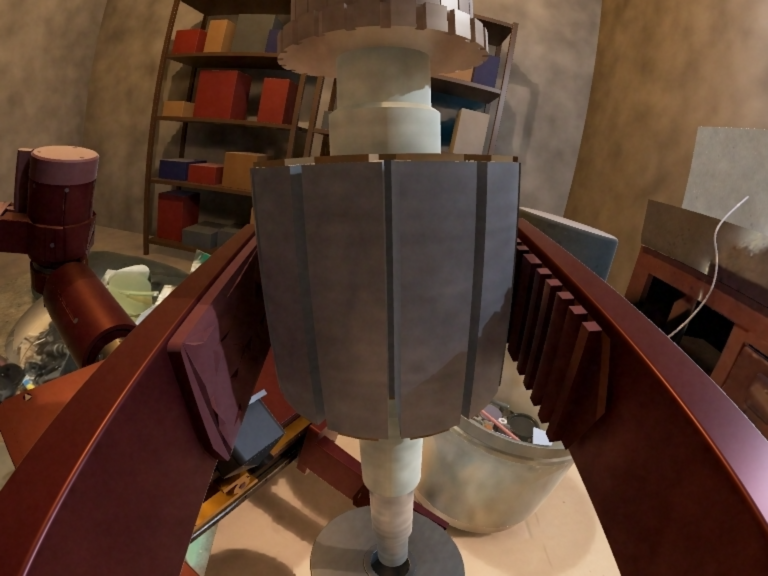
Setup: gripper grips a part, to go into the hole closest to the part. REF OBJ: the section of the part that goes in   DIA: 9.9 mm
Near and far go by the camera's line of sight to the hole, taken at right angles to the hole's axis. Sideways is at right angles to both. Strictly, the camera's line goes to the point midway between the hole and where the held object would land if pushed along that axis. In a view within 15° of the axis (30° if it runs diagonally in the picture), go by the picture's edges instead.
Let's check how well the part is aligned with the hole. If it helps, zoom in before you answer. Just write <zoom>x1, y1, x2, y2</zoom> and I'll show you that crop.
<zoom>340, 476, 440, 576</zoom>
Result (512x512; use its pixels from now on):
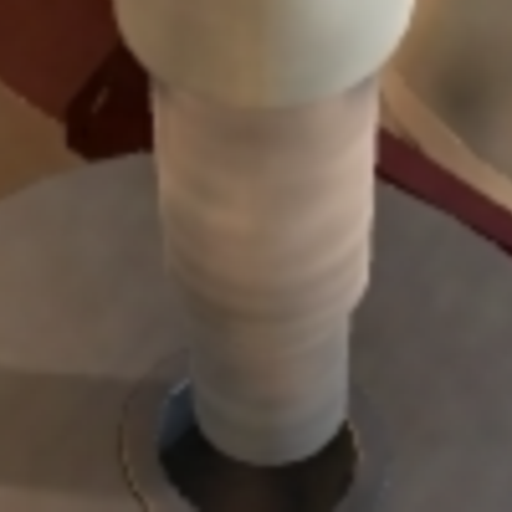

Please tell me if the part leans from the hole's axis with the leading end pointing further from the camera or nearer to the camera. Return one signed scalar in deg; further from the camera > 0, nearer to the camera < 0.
5

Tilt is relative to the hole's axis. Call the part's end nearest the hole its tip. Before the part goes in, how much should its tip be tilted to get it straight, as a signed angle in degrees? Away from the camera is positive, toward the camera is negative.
-5°

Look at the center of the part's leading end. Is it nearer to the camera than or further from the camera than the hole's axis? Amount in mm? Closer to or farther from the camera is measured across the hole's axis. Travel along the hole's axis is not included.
0 mm

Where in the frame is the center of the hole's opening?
(257, 446)

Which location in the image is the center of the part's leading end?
(269, 409)

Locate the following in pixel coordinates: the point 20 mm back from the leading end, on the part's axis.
(267, 256)

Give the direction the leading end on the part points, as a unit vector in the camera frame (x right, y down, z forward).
[0.02, 0.94, 0.35]

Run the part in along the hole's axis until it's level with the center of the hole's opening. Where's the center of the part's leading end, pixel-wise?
(252, 445)

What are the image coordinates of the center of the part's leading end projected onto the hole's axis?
(274, 409)
